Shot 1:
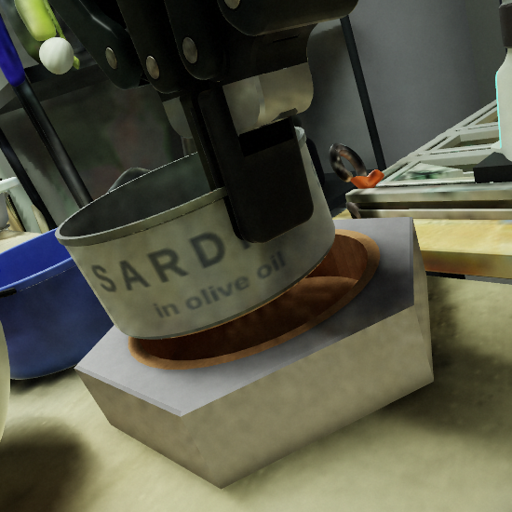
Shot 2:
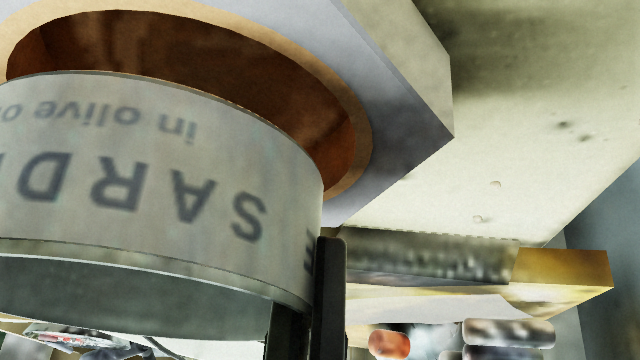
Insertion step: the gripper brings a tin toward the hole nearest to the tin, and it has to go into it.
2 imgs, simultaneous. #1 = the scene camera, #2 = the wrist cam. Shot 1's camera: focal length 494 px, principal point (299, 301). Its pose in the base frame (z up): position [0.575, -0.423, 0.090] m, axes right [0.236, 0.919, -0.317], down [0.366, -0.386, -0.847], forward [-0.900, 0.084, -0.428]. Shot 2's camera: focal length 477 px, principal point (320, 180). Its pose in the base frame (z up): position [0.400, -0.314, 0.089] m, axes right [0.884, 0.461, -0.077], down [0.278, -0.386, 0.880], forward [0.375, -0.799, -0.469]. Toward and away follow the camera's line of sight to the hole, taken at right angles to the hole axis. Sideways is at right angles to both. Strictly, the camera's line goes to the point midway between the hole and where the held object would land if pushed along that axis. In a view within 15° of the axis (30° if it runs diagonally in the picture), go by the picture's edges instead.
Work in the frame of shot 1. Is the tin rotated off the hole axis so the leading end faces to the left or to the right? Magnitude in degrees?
Right, 1°
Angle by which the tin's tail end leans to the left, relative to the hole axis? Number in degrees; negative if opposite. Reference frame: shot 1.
1
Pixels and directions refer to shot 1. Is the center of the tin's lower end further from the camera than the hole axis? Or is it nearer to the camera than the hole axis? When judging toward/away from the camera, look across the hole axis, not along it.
Further
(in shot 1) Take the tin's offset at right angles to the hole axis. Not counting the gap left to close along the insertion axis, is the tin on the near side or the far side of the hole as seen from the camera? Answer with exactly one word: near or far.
far
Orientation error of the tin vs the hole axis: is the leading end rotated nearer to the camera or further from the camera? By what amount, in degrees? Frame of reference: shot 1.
Further, 1°
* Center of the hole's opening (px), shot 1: (252, 286)
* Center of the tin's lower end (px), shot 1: (226, 270)
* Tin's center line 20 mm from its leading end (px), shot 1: (201, 218)
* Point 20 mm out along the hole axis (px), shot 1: (230, 235)
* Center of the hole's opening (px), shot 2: (192, 139)
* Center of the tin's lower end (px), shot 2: (163, 171)
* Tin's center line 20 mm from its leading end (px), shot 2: (145, 247)
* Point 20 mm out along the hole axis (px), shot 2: (174, 211)
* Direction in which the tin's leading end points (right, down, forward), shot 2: [0.07, -0.90, 0.44]
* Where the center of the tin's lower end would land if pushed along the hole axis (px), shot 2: (170, 145)
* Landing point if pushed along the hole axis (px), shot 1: (234, 289)
